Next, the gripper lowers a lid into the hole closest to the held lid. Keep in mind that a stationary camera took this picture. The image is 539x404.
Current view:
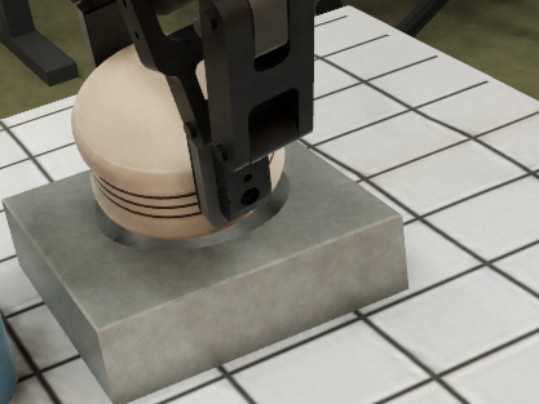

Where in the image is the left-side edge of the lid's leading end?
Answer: x=92, y=184

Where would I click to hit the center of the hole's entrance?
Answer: x=191, y=198

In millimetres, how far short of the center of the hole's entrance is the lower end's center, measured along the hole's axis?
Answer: 13.0 mm

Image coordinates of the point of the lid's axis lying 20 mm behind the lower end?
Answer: x=176, y=121

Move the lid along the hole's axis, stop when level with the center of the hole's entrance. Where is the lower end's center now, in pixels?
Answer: x=193, y=197

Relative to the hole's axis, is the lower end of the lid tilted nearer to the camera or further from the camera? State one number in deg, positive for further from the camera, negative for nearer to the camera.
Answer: 20

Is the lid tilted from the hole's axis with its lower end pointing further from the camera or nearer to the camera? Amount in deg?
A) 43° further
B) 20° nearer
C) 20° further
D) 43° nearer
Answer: C

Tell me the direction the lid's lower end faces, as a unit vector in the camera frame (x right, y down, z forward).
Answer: [0.17, 0.62, 0.76]

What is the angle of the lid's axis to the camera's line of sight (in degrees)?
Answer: 43

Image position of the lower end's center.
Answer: x=187, y=163

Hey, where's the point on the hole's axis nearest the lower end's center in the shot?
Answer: x=185, y=164

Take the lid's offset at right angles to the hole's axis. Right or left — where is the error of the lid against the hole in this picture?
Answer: Right

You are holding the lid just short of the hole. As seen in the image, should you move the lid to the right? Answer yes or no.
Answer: No
